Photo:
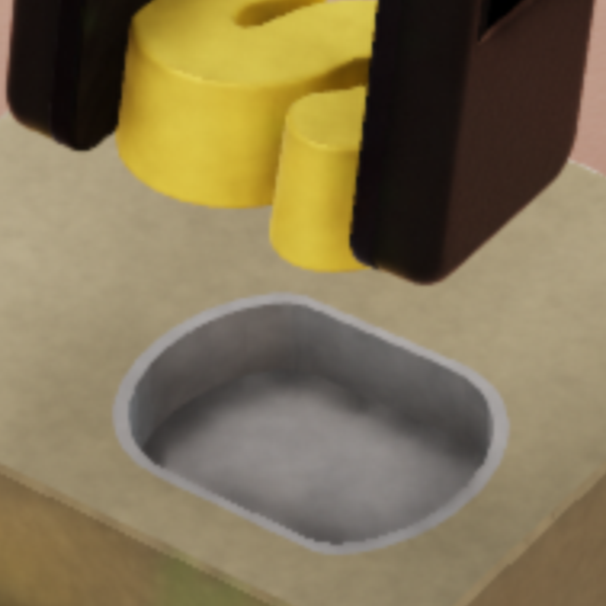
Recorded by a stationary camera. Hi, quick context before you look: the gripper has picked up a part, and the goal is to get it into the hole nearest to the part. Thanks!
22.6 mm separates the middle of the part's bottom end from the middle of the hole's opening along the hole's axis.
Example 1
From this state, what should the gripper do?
Tilt the part's tail end 9° left and 4° towards the camera, pivoting on its leading end. Move the part 0.7 mm right and 1.4 mm towards the camera. Then slide it straight in.

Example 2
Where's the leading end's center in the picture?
[290, 167]

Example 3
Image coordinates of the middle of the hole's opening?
[309, 420]

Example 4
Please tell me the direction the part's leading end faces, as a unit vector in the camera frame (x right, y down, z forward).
[-0.11, 0.81, 0.57]

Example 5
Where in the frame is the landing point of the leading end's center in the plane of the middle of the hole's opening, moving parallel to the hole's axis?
[299, 408]

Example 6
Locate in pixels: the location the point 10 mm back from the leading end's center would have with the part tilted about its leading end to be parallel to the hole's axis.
[285, 55]
